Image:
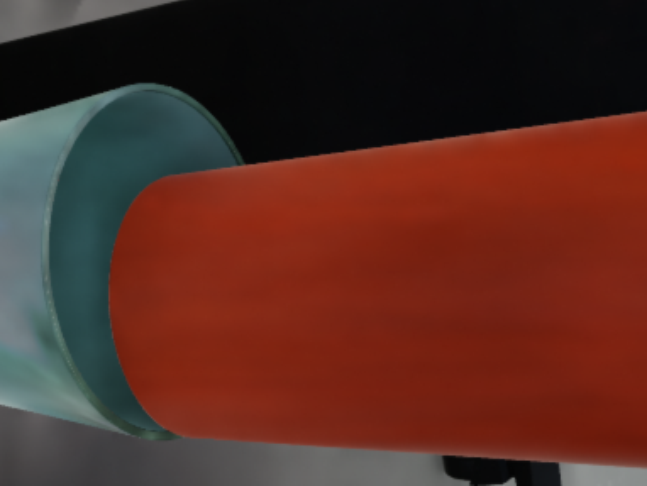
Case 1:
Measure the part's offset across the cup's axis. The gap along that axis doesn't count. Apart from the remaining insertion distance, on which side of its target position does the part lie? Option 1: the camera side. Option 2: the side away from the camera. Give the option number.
2
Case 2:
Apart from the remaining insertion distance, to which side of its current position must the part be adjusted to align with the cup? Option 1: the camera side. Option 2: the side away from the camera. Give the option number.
1
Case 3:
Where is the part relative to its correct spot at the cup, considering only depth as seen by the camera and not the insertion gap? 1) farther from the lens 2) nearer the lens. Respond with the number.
1
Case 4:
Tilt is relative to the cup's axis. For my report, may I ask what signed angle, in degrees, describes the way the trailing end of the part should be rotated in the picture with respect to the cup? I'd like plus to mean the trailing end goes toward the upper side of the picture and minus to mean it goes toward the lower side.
-2°
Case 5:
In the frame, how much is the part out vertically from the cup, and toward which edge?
6.3 mm, toward the bottom edge
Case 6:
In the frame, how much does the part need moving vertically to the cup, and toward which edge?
6.3 mm, toward the top edge
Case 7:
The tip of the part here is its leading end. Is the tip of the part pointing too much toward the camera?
Yes
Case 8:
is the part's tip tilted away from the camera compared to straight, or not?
no
